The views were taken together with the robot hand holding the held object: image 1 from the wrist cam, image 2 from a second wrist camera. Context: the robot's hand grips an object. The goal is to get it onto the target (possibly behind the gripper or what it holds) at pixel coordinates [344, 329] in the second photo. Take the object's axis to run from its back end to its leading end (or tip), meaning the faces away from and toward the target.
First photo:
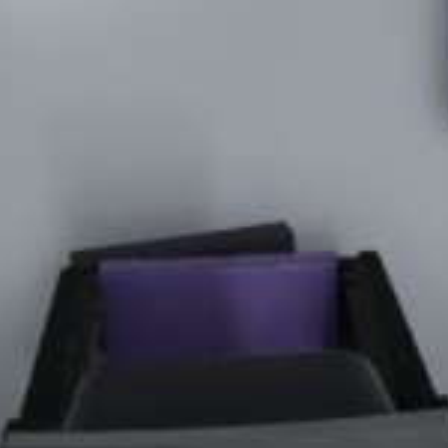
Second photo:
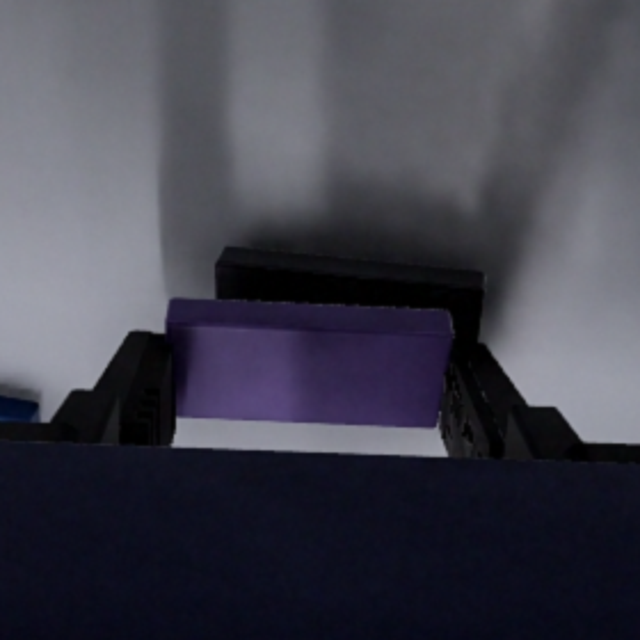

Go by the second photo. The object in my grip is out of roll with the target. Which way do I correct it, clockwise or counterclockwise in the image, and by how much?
Counterclockwise, by 3°.
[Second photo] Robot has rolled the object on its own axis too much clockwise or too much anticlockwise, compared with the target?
clockwise
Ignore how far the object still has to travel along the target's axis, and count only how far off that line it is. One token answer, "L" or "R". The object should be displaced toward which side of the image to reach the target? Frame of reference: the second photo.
R
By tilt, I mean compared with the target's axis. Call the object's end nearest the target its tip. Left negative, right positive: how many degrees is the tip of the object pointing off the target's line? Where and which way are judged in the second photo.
-11°
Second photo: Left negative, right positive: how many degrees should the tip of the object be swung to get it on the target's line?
11°
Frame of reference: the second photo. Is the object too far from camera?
Yes
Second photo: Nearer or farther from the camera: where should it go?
nearer
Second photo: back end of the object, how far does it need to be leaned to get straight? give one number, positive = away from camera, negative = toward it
-4°
